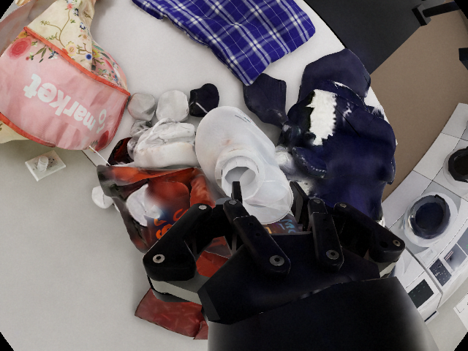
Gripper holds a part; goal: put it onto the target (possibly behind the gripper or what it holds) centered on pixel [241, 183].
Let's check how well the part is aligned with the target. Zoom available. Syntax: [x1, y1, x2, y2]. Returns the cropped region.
[200, 110, 340, 250]
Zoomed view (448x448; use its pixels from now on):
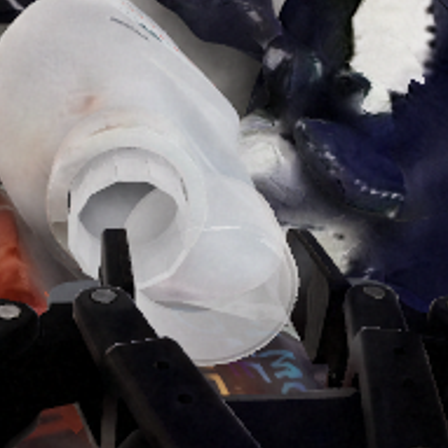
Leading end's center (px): (200, 248)
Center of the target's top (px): (130, 234)
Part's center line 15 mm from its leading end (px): (208, 276)
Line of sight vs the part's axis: 31°
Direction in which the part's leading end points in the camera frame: [-0.02, -0.45, 0.89]
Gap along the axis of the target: 22.0 mm
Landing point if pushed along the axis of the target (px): (190, 219)
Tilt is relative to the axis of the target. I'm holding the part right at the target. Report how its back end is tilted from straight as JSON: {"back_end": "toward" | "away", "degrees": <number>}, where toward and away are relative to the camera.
{"back_end": "away", "degrees": 6}
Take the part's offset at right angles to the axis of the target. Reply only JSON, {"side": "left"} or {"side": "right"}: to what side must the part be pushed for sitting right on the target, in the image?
{"side": "left"}
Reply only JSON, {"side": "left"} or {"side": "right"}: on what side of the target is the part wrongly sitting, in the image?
{"side": "right"}
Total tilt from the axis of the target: 6°
